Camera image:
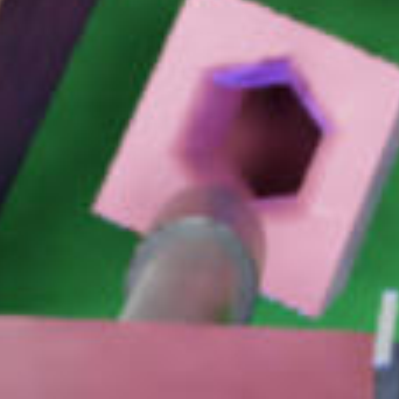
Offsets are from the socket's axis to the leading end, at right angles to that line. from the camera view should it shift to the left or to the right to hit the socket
to the right
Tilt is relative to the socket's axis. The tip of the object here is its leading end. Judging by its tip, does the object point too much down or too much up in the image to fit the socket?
up
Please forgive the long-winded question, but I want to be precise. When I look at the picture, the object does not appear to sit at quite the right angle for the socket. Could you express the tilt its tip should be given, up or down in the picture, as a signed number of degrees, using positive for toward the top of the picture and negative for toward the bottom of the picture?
-9°
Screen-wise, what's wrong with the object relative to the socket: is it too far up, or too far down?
It's too far down on the screen.
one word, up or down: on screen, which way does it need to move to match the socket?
up
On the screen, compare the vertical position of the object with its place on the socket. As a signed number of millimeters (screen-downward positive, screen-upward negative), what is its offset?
+9 mm
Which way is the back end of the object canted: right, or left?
It's canted right.
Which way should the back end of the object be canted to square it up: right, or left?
It should be canted left.
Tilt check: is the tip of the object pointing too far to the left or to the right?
left
